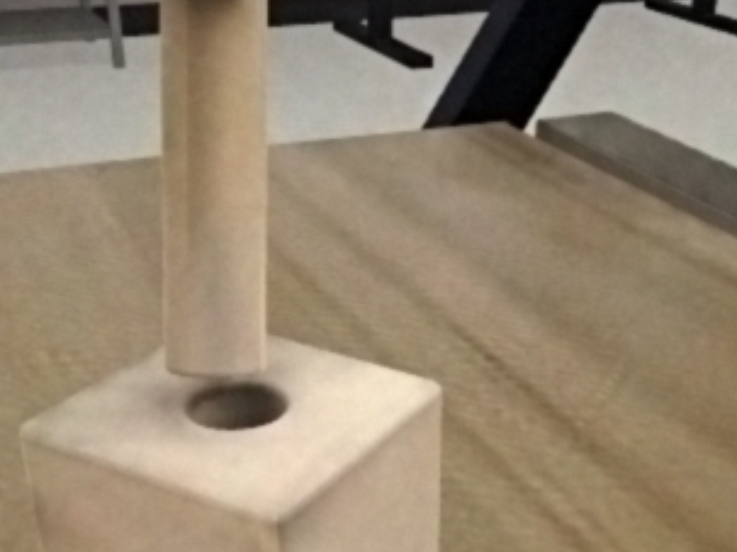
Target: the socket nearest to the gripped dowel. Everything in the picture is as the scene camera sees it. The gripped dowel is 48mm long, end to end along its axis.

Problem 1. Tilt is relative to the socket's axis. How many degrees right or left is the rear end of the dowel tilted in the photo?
4° right.
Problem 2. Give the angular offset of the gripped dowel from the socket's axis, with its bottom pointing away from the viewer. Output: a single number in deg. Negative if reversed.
-18
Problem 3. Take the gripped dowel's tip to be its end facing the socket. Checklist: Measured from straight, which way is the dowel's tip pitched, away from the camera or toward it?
The tip is pitched 18° toward the camera.
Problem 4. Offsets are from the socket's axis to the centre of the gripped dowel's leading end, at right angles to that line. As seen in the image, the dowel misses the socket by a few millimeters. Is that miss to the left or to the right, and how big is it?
To the left, 1.8 mm
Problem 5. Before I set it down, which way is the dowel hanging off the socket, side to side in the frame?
Left
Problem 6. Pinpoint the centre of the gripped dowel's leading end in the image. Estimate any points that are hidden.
(215, 372)
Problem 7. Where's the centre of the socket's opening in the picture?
(237, 403)
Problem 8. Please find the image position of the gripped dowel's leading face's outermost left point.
(164, 371)
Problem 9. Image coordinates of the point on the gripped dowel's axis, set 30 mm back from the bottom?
(214, 35)
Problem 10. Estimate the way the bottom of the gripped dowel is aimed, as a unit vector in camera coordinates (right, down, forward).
[-0.04, 0.98, 0.22]
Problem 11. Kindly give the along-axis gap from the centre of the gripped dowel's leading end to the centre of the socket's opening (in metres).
0.0032 m
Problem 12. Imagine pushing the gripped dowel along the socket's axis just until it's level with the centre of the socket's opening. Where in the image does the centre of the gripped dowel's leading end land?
(217, 402)
